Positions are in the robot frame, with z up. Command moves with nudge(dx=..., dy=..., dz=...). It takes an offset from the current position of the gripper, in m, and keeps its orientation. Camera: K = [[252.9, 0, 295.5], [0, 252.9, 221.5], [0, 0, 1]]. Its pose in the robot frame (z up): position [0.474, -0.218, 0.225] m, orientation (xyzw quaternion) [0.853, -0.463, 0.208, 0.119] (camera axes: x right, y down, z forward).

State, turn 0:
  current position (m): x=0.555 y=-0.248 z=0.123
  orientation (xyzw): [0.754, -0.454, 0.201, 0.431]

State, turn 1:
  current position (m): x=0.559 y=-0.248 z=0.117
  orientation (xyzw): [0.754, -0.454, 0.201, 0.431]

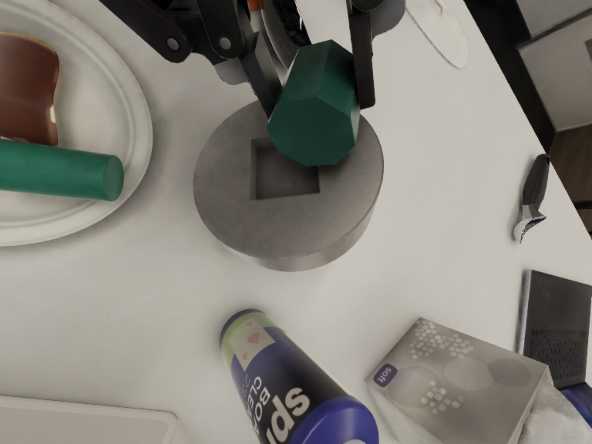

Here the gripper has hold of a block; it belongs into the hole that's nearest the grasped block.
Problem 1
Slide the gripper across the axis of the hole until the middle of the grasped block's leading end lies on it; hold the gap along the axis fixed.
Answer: nudge(dx=-0.021, dy=0.013, dz=-0.012)
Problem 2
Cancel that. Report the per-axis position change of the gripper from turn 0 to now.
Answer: x=0.004 y=0.000 z=-0.006
